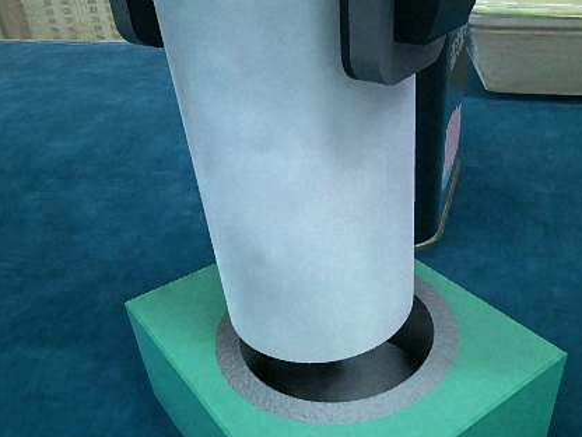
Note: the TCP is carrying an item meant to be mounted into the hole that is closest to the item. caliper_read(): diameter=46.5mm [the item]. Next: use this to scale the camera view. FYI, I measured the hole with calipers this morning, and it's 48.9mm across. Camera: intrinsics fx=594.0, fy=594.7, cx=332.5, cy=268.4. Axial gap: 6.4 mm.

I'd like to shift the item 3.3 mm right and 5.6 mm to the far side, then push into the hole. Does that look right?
Not yet. That move goes the wrong way. Move the item 3.3 mm right and 5.6 mm to the near side. Then guide it straight in.
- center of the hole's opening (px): [336, 328]
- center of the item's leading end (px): [321, 295]
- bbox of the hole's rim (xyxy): [239, 271, 434, 402]
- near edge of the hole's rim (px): [342, 403]
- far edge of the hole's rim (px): [331, 270]
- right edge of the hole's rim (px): [433, 321]
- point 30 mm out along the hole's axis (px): [330, 227]
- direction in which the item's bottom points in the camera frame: [0.07, 0.79, 0.61]
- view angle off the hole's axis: 48°
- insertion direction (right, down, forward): [0.05, 0.81, 0.59]
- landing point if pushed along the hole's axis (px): [322, 314]
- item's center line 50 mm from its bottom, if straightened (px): [306, 103]
